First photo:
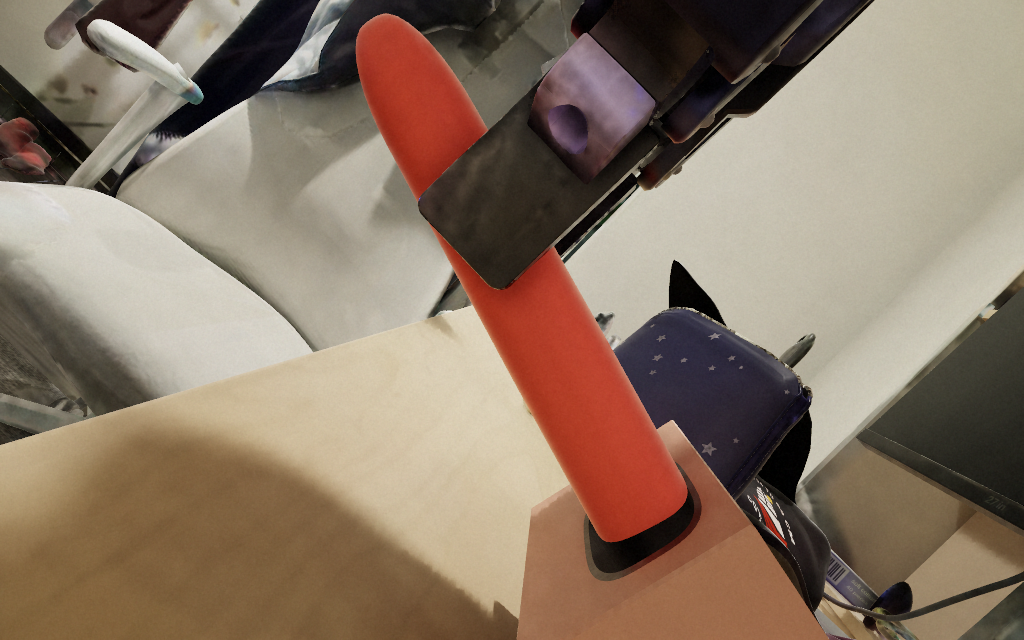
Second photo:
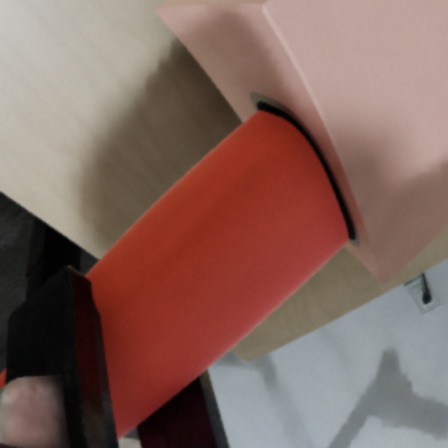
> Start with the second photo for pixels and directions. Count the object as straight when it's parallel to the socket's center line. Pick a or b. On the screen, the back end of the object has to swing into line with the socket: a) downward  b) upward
b
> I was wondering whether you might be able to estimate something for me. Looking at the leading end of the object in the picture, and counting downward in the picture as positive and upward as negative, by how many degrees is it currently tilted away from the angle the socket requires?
-1.9°
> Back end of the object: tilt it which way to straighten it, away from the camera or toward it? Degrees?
Away from the camera, 4.6°
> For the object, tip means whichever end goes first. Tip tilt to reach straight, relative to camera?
4.6° toward the camera.
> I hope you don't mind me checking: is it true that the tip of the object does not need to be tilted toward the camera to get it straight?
No
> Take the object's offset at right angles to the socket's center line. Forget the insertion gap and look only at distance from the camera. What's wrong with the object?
Too close to the camera.
